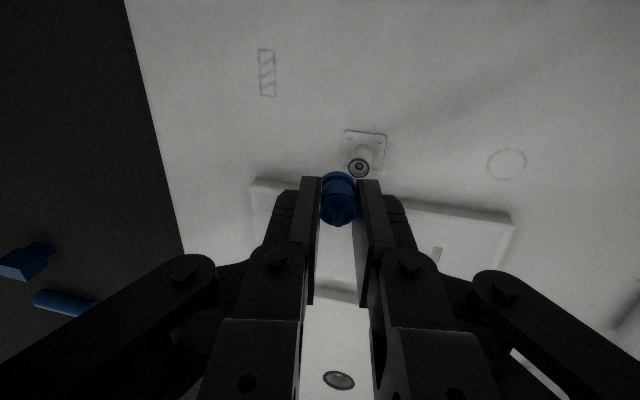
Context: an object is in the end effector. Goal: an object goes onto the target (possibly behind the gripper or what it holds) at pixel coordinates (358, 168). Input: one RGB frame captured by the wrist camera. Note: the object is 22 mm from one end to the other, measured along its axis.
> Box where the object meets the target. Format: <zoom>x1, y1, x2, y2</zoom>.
<zoom>280, 140, 390, 250</zoom>
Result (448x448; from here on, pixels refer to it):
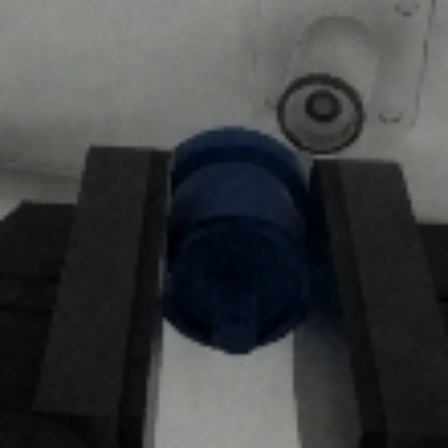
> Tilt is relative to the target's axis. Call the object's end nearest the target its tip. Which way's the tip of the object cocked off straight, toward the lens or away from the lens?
Away
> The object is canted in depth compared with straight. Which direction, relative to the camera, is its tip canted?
Away from the camera
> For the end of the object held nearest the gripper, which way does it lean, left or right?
right
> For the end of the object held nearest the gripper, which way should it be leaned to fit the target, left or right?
left
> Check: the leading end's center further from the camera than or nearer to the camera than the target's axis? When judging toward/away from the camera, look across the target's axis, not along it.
Further
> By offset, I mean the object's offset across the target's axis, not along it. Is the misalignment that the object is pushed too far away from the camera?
Yes
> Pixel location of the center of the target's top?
(320, 117)
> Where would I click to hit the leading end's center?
(231, 195)
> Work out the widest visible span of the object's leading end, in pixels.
159
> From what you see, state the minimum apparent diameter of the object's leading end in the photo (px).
138
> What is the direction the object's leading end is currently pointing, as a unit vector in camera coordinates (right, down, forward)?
[0.04, -0.52, 0.85]
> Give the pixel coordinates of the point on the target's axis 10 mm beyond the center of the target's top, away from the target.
(305, 166)
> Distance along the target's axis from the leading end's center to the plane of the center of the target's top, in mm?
10 mm
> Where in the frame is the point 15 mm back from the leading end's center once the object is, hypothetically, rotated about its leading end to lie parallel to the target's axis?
(198, 284)
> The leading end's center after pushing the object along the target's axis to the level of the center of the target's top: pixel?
(249, 147)
